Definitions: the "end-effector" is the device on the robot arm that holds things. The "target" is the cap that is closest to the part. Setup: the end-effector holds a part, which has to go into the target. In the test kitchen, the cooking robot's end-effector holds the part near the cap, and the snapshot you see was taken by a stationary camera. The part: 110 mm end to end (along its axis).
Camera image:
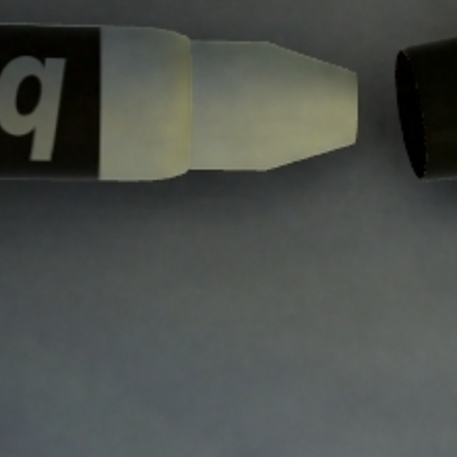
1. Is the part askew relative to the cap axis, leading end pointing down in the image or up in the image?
Down

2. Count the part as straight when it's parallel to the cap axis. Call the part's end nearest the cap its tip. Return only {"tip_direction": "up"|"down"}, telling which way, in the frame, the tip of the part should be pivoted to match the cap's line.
{"tip_direction": "up"}

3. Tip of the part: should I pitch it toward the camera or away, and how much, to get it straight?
Away, 5°

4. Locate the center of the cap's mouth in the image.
(412, 114)

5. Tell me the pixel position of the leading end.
(354, 107)

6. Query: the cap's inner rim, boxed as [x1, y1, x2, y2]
[397, 50, 428, 178]

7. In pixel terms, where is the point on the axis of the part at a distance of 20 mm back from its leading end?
(176, 104)

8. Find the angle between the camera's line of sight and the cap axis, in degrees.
80

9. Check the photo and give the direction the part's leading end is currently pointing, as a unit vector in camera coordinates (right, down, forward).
[0.99, 0.01, 0.14]

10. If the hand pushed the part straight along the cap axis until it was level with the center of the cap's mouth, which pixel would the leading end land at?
(411, 99)

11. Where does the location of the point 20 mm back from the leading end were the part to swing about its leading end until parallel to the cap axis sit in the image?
(179, 135)

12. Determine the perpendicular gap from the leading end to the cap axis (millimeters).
2
